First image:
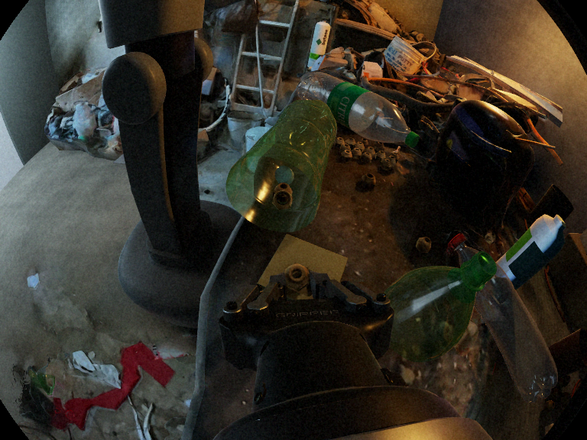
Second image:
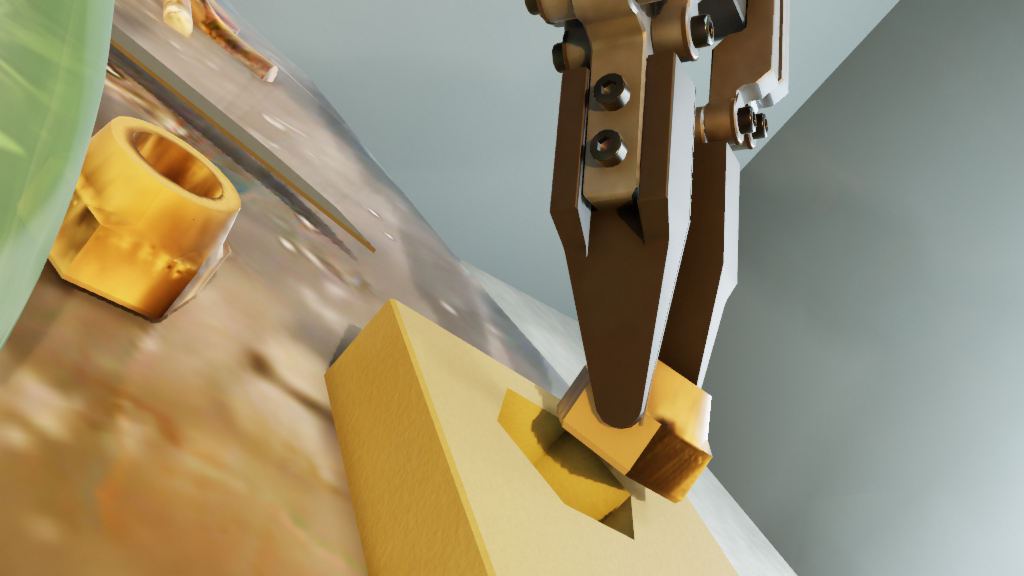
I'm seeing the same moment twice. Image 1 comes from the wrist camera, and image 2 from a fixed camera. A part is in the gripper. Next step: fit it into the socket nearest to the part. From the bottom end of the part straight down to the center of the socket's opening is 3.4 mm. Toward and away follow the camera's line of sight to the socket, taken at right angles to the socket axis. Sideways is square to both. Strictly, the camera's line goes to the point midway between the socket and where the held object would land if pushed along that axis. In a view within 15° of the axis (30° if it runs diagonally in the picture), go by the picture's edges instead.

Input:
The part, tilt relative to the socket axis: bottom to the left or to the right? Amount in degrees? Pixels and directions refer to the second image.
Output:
right, 9°

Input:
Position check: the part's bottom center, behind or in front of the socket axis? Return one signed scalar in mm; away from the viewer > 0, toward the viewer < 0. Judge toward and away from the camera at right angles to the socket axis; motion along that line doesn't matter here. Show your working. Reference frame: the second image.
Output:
The second image: bottom at [613, 456], socket at [567, 459]
The first image: bottom at [296, 278], socket at [306, 281]
Let g be the gap along the axis, d the offset away from the second image's camera, and s the offset to the right in the second image
s ≈ 5.0 mm
In the second image it looks 6.0 mm out along the axis: 0.95 g + 0.3 d - 0.01 s = 6.0
In the first image it looks -10.4 mm across the axis (right is positive): -0.77 d - 0.64 s = -10.4
Solving: g = 3.4 mm, d = 9.4 mm
=> 9.4

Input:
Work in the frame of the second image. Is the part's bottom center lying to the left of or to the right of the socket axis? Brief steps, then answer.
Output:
Bottom at [613, 456], socket at [567, 459]
Gap along the axis ≈ 3.4 mm
Pushed straight in, it lands at [600, 469]
Its miss has a component of 30.0 px to the right
Scale that way ≈ 5.97 px/mm
Offset = 30.0 / 5.97 = 5.0 mm
=> right

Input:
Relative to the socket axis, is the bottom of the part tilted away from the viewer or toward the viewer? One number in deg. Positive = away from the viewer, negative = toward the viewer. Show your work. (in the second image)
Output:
If it were straight, the part would be seen about 75° from end-on
It's seen about 84° from end-on
Its rear end leans 84 - 75 = 9° away from the viewer, so its bottom points toward the viewer
=> -9

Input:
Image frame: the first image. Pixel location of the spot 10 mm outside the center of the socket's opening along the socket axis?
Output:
[308, 277]

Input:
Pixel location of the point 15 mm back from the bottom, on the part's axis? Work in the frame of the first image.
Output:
[297, 274]

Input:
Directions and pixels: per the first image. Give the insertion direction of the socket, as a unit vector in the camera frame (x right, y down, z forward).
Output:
[-0.10, 0.67, 0.74]

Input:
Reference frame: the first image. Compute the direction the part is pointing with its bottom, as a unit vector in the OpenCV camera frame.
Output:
[-0.02, 0.50, 0.86]

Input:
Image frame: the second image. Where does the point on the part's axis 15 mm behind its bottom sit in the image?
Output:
[662, 385]

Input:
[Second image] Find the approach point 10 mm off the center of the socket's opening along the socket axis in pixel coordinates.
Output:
[608, 418]

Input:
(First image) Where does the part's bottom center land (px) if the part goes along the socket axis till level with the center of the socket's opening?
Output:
[296, 280]
